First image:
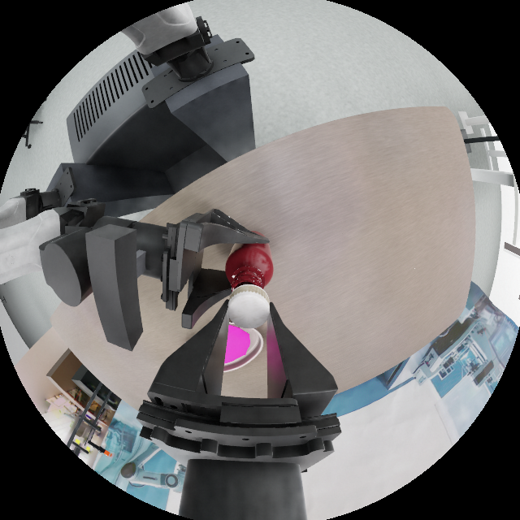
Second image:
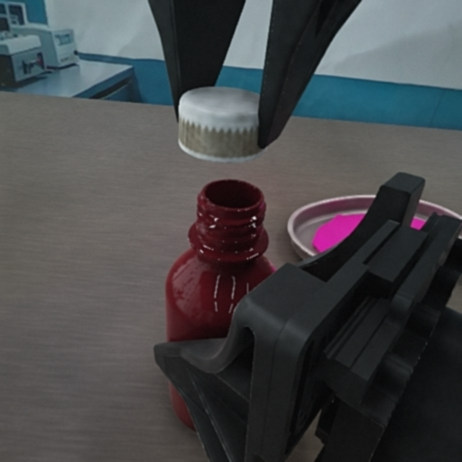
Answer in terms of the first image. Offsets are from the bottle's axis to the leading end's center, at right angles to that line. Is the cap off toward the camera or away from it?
toward

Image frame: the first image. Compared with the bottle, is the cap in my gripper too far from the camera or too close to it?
It's too close to the camera.

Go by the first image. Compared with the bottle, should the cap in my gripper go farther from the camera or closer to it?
It should go farther from the camera.

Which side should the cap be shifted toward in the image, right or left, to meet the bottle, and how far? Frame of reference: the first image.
Left, 3 mm
